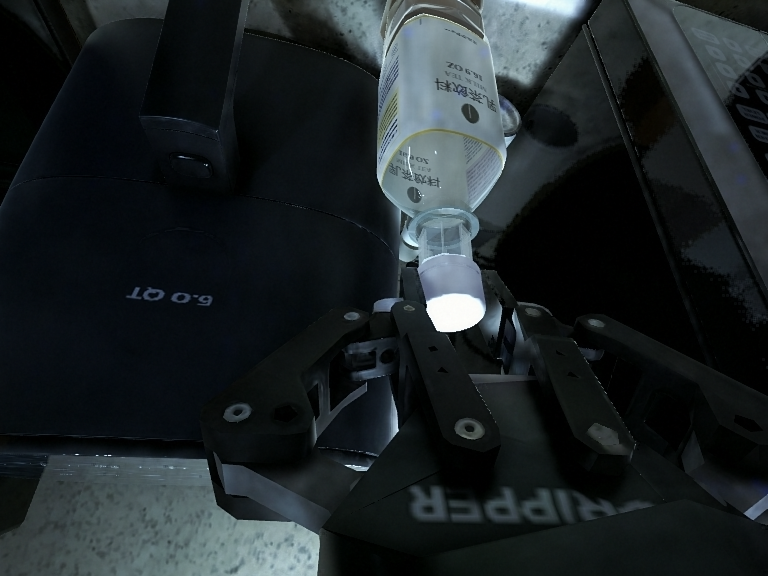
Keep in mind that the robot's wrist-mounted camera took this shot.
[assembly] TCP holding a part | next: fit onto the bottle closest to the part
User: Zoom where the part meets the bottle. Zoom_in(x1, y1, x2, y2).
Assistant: zoom_in(390, 230, 510, 350)
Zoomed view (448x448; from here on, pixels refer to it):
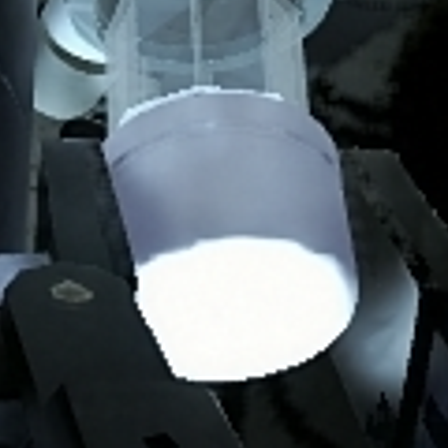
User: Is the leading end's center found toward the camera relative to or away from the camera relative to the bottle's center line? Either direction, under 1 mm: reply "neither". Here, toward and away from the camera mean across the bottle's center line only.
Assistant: neither
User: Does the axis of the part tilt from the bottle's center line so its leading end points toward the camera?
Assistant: no
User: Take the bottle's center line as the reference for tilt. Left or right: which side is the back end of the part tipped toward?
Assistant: Right
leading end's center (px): [211, 176]
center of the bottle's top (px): [207, 138]
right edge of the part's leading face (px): [338, 164]
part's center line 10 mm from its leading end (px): [219, 244]
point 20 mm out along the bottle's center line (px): [217, 291]
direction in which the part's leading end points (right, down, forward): [0.01, -0.78, 0.63]
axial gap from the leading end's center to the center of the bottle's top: 5.4 mm
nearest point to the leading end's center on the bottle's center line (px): [210, 178]
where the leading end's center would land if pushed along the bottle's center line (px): [209, 137]
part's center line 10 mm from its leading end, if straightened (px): [216, 253]
